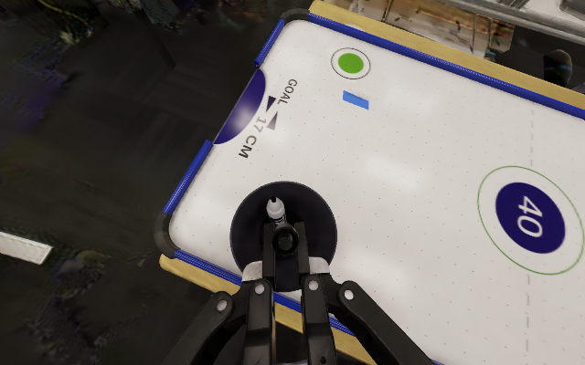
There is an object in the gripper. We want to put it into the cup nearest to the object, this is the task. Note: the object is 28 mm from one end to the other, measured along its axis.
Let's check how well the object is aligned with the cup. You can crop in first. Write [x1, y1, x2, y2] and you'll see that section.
[190, 130, 390, 330]
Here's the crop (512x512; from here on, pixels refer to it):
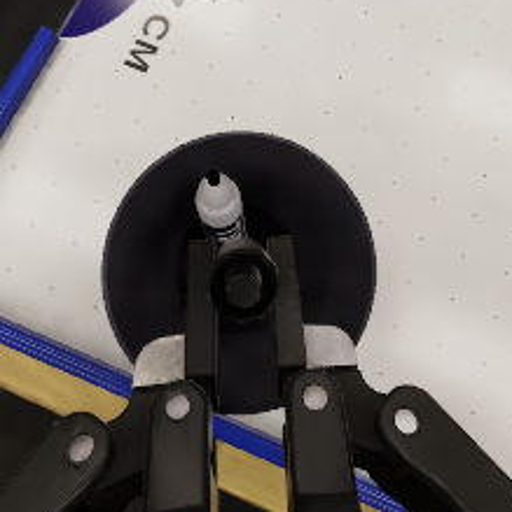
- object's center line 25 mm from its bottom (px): (243, 287)
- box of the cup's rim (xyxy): [107, 135, 371, 408]
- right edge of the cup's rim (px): (371, 261)
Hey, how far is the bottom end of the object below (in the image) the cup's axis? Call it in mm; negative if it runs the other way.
1
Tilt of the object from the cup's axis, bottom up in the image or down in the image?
up
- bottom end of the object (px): (241, 263)
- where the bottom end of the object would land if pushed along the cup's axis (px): (241, 264)
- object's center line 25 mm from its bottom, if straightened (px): (243, 261)
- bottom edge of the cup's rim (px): (239, 409)
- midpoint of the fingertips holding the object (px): (241, 259)
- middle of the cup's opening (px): (241, 261)
